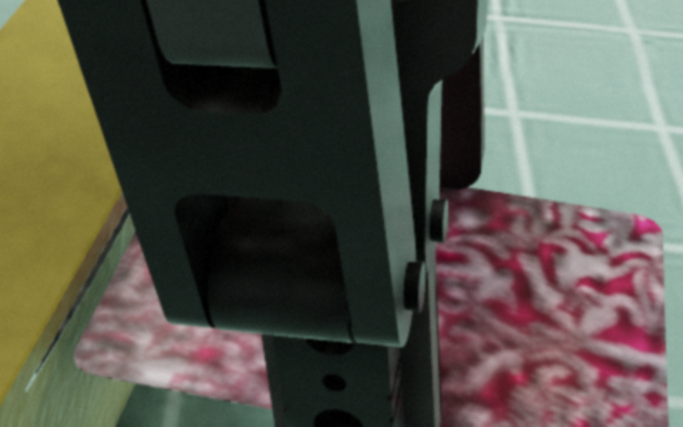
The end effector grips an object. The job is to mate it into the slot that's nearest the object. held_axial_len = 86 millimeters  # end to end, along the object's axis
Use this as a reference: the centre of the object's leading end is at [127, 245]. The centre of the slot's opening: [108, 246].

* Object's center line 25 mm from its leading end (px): [274, 270]
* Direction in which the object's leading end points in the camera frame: [-0.97, -0.14, 0.18]
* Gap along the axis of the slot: 2 mm
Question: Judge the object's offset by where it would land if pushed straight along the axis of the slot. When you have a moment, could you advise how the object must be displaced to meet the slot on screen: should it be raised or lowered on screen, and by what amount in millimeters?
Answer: Lowered, 1 mm
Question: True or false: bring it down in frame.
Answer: True
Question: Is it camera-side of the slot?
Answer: No.
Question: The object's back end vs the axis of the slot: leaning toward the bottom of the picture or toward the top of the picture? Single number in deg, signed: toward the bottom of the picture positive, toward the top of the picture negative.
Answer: -4
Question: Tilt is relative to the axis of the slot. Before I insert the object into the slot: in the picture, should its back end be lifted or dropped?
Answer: Dropped
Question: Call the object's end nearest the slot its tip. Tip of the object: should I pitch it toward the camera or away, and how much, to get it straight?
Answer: Toward, 2°
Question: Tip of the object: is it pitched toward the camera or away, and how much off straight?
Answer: Away, 2°
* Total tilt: 4°
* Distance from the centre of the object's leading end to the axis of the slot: 3 mm
